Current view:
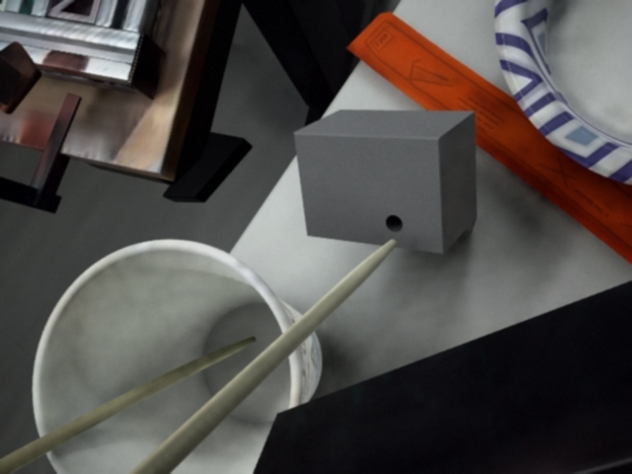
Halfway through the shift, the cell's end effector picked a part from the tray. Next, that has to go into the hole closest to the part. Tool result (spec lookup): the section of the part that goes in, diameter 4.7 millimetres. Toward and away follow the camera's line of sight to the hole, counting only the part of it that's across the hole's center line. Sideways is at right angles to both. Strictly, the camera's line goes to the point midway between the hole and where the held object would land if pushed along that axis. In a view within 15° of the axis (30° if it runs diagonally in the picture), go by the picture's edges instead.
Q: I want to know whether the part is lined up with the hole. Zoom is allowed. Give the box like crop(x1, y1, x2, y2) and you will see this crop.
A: crop(360, 190, 460, 290)
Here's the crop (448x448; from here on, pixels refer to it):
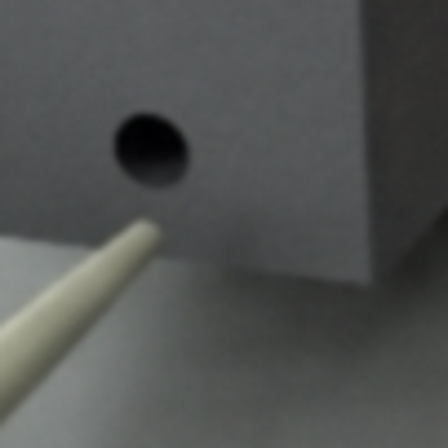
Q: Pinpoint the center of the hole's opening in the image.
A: (151, 151)
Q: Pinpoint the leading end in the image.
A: (147, 236)
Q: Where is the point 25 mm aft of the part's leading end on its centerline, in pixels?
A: (27, 349)
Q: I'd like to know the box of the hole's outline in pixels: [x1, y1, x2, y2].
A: [113, 113, 189, 189]
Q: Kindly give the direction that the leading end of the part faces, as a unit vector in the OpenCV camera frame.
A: [0.44, -0.31, 0.84]
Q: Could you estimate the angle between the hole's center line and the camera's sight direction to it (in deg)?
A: 34°
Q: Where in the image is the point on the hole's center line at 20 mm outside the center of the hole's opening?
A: (39, 250)
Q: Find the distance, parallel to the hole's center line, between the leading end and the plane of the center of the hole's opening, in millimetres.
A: 8.6 mm
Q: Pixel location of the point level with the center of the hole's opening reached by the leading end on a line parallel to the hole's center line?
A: (192, 194)
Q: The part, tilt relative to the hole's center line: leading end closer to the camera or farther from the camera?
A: farther
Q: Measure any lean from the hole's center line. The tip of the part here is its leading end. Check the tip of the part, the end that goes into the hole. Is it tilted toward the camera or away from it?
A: Away from it
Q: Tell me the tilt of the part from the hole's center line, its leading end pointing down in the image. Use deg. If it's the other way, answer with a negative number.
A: 0
